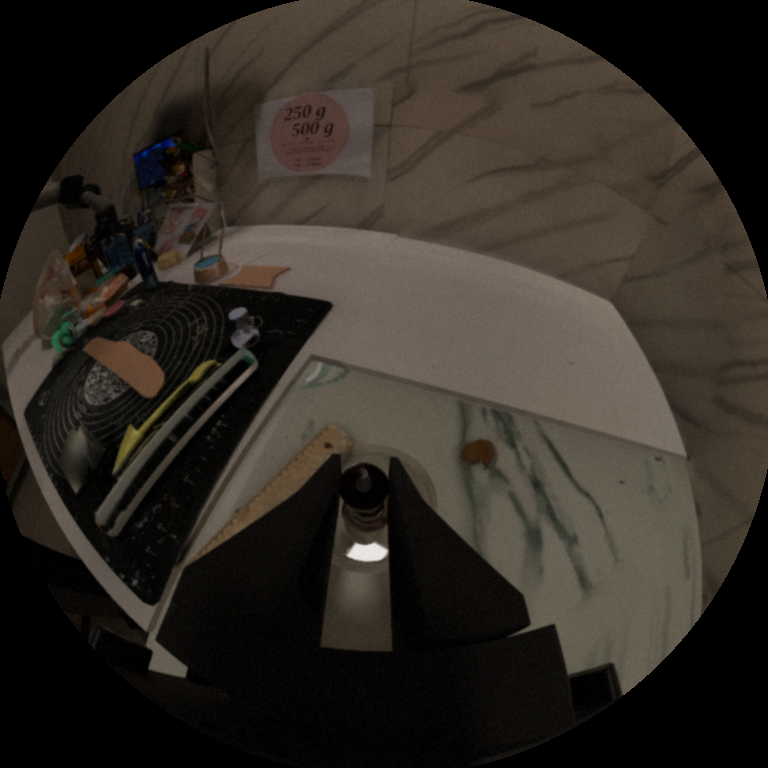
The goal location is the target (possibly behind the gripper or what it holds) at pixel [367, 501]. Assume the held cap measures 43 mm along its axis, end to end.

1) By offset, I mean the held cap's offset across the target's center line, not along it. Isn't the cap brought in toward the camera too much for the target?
No

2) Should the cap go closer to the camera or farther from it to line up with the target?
Closer

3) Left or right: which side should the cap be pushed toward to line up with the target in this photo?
right

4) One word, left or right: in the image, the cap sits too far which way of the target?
left

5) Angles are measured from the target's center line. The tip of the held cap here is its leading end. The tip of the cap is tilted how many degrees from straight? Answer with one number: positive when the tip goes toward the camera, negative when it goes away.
-11°
